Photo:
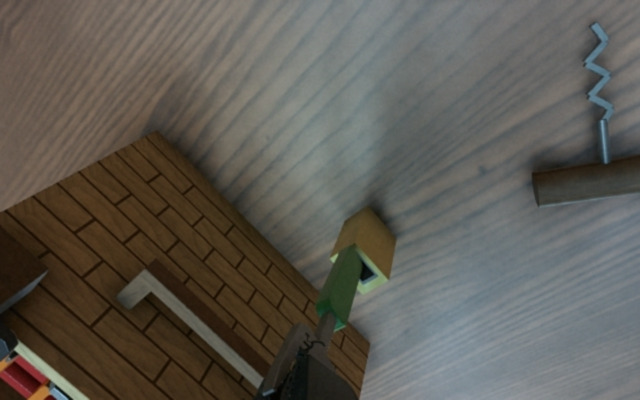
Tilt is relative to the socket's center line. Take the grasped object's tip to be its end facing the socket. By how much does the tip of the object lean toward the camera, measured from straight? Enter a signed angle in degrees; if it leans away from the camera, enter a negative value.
-14°
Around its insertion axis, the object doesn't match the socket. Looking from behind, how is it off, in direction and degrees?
Clockwise by 8°
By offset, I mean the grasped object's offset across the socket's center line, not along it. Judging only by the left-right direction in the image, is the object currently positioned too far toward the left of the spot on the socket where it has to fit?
Yes
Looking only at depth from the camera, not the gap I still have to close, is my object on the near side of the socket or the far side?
It's on the near side.
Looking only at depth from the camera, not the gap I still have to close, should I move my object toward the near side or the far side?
Toward the far side.
